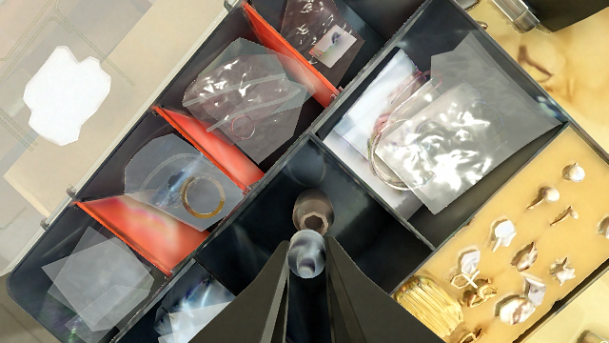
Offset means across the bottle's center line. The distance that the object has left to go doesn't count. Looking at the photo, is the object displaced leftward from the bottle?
Yes
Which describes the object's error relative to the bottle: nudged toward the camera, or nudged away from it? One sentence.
It's nudged away from the camera.
